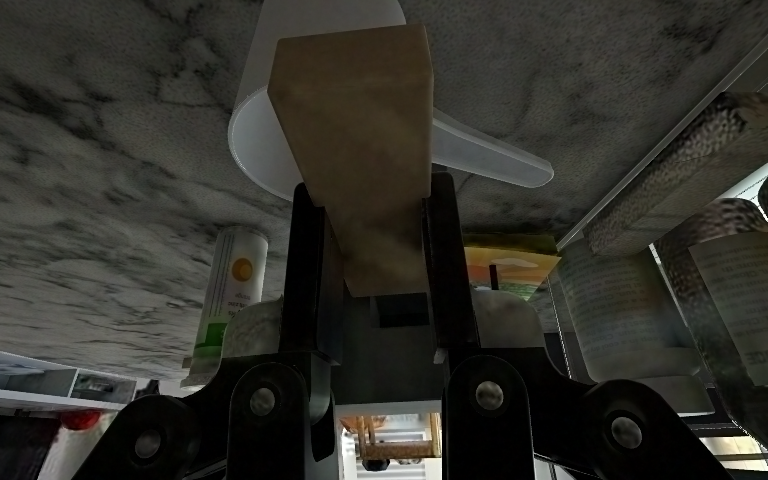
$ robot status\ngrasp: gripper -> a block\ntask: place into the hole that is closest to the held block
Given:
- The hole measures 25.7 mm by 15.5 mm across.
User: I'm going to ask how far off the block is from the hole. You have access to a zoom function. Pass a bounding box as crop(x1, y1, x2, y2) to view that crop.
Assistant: crop(120, 0, 570, 450)
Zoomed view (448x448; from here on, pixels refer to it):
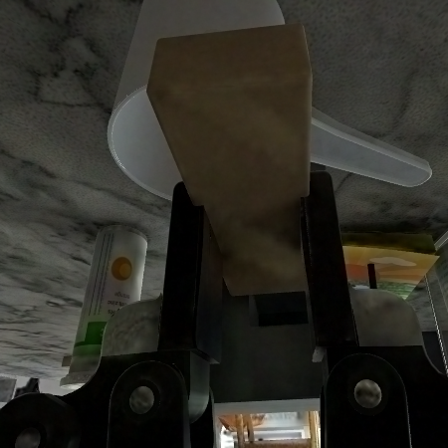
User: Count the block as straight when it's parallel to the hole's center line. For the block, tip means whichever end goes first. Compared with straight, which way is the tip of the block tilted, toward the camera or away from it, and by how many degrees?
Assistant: Toward the camera, 3°
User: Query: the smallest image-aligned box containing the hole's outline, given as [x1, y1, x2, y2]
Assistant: [248, 277, 329, 327]
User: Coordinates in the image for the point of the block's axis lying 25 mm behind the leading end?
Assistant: (260, 232)
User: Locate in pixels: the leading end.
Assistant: (267, 274)
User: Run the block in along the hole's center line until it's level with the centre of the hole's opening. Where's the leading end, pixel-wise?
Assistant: (269, 282)
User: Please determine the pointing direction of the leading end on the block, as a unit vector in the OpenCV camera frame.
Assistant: [0.09, 0.53, 0.84]
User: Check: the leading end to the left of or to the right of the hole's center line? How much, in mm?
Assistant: 5 mm left
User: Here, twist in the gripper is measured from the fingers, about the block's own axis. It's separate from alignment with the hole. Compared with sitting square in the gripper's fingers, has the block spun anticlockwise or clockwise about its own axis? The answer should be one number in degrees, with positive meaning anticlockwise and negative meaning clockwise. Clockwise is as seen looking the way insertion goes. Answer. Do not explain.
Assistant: 1
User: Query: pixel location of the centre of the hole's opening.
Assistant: (287, 301)
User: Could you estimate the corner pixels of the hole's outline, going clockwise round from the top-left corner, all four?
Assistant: (248, 282), (323, 277), (329, 322), (249, 327)
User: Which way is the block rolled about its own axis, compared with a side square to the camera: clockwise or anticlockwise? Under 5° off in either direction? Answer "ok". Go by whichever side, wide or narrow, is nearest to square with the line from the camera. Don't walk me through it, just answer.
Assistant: Clockwise
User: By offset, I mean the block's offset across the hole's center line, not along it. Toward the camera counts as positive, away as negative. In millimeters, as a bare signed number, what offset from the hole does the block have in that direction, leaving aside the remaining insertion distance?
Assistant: -8
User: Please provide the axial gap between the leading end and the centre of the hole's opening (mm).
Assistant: 7
